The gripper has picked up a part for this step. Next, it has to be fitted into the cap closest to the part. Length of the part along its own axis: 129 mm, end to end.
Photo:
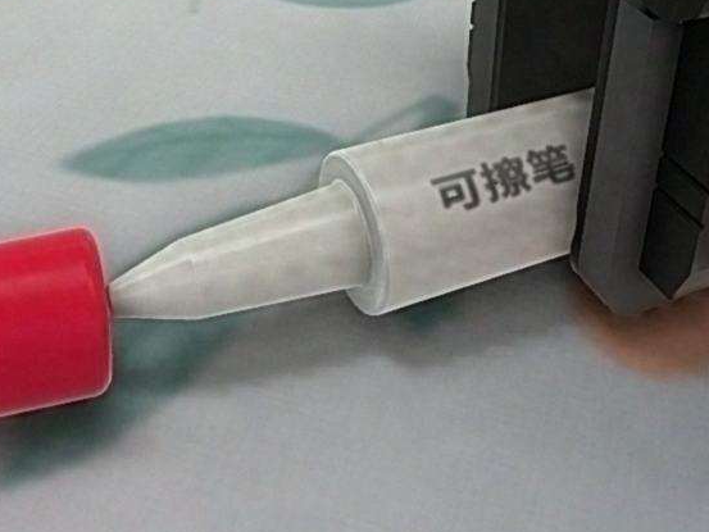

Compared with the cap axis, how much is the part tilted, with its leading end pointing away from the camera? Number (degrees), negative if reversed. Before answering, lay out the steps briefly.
Leading end at x=108, y=301
50 mm back along its center line: x=536, y=180
If it were straight, that would be at x=554, y=209
The difference has a component of 8.8 px away from the camera
At about 4.04 px/mm, that's 8.8 / 4.04 = 2.2 mm
Its back end leans asin(2.2 / 50) = 3° that way, so its leading end points towards the camera
=> -3
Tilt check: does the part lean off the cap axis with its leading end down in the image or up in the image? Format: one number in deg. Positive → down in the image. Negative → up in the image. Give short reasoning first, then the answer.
Leading end at x=108, y=301
50 mm back along its center line: x=536, y=180
If it were straight, that would be at x=554, y=209
The difference has a component of 32.9 px up in the image
At about 9.02 px/mm, that's 32.9 / 9.02 = 3.6 mm
Its back end leans asin(3.6 / 50) = 4° that way, so its leading end points down in the image
=> +4
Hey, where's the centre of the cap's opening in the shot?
x=101, y=306
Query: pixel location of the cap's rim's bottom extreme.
x=109, y=378
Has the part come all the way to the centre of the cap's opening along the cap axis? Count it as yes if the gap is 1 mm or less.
yes
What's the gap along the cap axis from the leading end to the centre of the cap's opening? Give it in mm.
0.7 mm
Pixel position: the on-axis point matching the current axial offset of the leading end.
x=108, y=305
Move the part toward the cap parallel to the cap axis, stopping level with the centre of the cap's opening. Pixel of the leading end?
x=100, y=303
